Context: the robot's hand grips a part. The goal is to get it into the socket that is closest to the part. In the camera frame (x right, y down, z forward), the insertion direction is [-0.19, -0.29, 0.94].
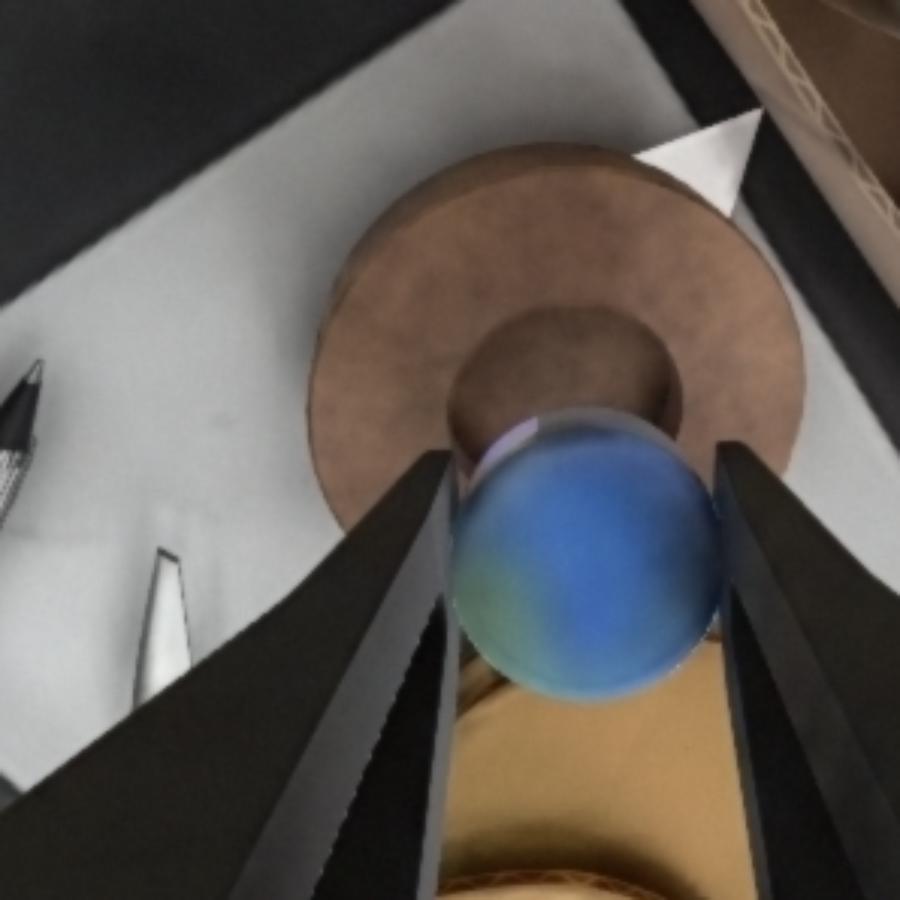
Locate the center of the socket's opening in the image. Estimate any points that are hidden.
(567, 413)
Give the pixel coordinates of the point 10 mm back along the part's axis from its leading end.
(588, 560)
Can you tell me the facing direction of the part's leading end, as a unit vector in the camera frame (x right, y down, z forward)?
[-0.06, -0.05, 1.00]
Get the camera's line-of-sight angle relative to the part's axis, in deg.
17
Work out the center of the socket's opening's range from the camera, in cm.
13.4 cm
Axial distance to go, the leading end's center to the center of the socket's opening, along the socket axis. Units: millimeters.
14.0 mm
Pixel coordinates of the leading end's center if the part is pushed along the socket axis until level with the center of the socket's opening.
(566, 473)
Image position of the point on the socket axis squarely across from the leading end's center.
(585, 466)
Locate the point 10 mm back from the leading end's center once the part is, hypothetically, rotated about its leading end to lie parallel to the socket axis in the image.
(600, 582)
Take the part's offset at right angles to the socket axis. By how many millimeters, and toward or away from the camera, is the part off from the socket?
7.8 mm away from the camera.
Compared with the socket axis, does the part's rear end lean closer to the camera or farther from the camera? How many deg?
16 degrees closer
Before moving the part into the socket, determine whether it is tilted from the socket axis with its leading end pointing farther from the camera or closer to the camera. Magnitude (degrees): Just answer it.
16 degrees farther
